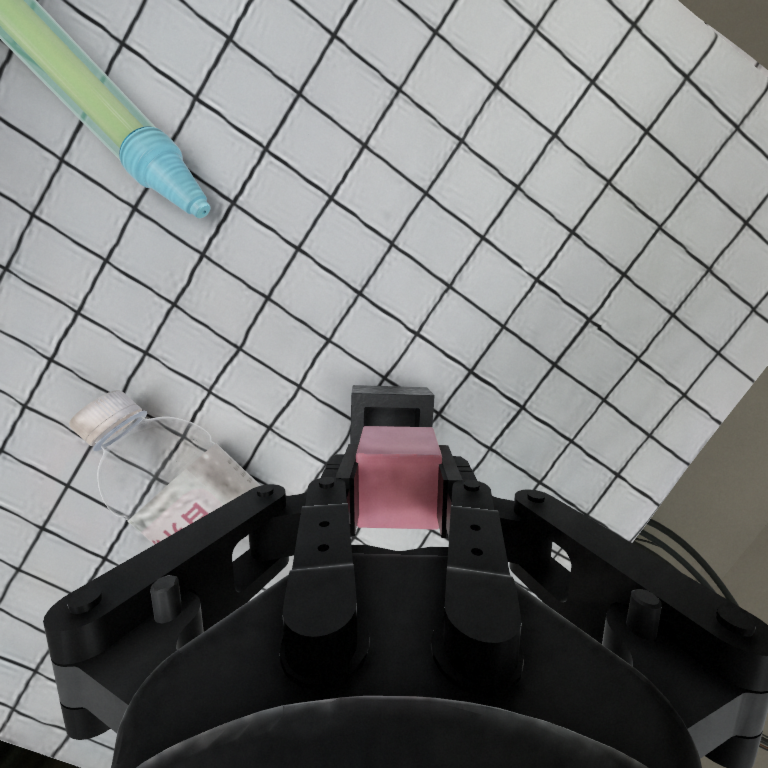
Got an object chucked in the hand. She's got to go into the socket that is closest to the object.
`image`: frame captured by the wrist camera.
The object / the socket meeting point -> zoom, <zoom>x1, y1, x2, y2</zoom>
<zoom>340, 370, 500, 530</zoom>
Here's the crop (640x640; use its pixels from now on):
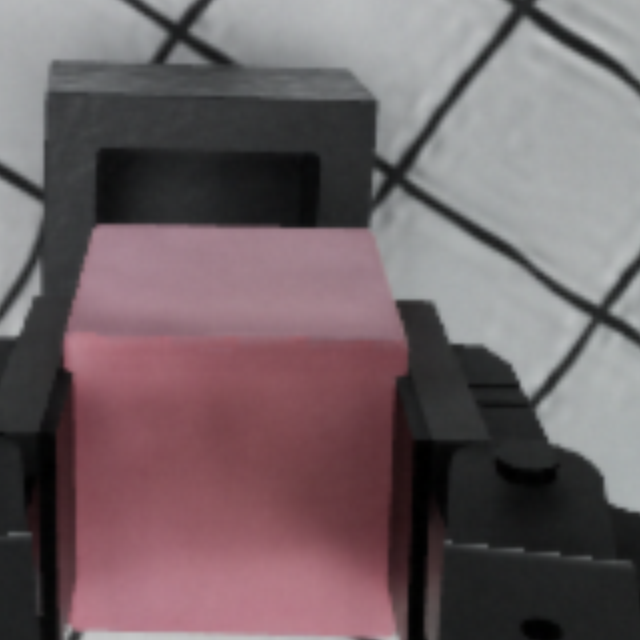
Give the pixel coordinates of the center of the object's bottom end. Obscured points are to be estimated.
[231, 351]
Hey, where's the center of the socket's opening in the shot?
[204, 255]
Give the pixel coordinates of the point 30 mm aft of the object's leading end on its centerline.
[233, 478]
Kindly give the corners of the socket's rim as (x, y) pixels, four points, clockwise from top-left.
[96, 147], [321, 153], [308, 360], [90, 356]
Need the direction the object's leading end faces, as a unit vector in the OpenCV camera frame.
[0.03, -0.21, 0.98]
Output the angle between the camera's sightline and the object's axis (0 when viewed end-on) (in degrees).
24°
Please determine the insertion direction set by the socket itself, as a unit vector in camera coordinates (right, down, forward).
[-0.06, -0.18, 0.98]
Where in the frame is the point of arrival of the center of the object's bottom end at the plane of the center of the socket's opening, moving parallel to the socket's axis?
[195, 208]
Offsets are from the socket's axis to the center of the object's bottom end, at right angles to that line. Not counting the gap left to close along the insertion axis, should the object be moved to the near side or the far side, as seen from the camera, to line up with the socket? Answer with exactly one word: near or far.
far
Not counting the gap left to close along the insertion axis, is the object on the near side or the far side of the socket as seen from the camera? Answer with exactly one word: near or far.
near
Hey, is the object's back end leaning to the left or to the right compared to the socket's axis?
left
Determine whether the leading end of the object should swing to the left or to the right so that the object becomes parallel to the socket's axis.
left
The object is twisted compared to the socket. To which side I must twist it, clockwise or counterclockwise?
Clockwise
